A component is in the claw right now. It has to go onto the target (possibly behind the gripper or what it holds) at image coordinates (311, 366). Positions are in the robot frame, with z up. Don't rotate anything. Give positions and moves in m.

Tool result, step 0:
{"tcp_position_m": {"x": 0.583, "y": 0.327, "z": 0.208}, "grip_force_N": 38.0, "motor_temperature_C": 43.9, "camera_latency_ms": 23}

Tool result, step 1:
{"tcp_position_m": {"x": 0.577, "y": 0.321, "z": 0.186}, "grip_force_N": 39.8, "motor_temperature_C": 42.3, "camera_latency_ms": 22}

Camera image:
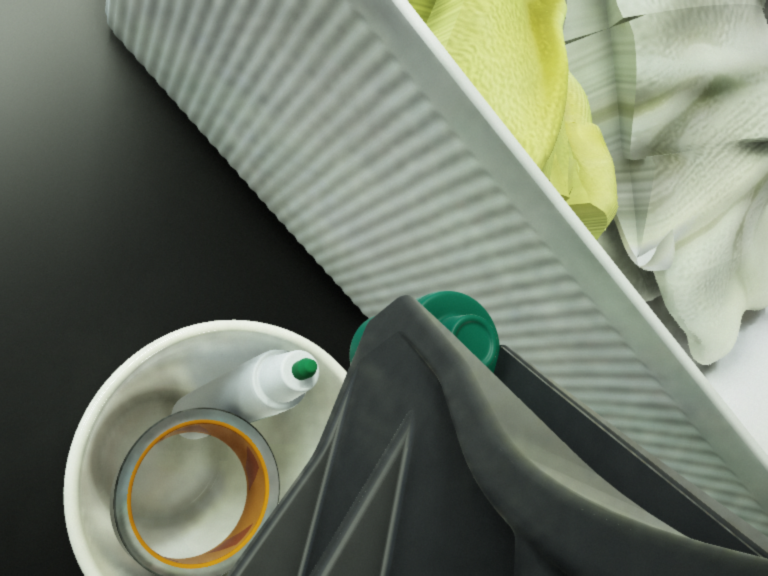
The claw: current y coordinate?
0.321 m
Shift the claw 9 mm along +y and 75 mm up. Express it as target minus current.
{"x": 0.000, "y": 0.009, "z": 0.075}
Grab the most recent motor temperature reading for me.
42.3 C
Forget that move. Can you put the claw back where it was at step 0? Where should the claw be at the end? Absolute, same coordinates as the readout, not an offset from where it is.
{"x": 0.583, "y": 0.327, "z": 0.208}
